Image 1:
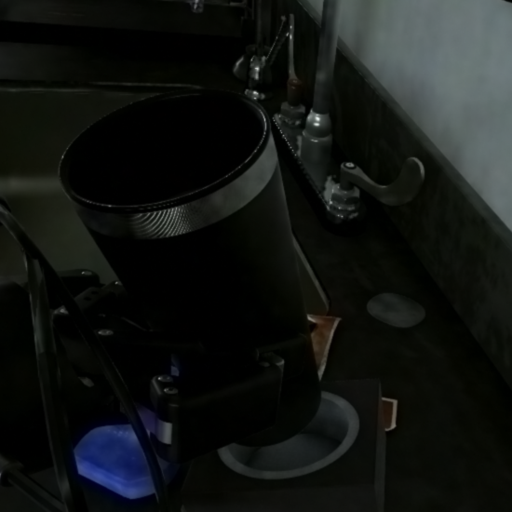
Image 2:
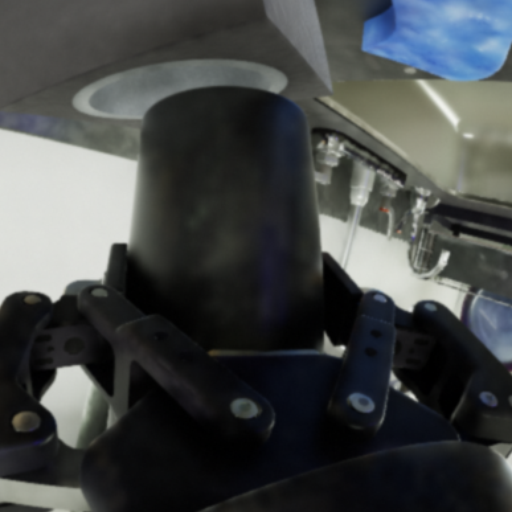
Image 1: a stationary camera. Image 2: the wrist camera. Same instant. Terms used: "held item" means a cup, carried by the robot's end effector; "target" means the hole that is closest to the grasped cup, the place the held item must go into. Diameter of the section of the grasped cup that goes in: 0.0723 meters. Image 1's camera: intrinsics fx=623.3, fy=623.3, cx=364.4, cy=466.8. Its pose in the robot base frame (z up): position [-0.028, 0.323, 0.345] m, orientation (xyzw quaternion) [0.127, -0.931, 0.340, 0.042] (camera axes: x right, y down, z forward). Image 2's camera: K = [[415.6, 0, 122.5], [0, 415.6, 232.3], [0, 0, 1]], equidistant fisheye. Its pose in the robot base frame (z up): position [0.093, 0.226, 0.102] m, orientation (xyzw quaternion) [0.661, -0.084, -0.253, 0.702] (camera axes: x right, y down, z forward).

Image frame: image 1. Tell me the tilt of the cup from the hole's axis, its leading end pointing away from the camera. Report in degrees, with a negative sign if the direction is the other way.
14
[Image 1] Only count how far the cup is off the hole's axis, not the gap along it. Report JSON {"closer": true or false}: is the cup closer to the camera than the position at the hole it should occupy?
{"closer": false}
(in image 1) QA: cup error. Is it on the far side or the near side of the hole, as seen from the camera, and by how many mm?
Far side, 15.7 mm
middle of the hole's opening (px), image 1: (288, 430)
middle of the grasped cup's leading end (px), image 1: (266, 403)
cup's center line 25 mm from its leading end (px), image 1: (256, 376)
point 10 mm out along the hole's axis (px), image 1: (284, 417)
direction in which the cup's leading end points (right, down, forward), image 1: [0.12, 0.55, 0.82]
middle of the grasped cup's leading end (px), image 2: (224, 121)
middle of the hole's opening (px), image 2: (180, 95)
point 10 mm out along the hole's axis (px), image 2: (183, 119)
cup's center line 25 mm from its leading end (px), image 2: (225, 179)
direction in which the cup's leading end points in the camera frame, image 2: [0.05, -0.99, 0.14]
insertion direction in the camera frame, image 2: [-0.10, -0.99, -0.07]
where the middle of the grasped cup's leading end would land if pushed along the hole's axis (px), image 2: (221, 94)
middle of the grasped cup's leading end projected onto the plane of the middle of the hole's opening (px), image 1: (270, 419)
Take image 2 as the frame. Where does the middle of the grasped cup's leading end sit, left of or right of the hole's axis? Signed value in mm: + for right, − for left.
16.8
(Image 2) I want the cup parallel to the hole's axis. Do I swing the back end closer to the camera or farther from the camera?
farther
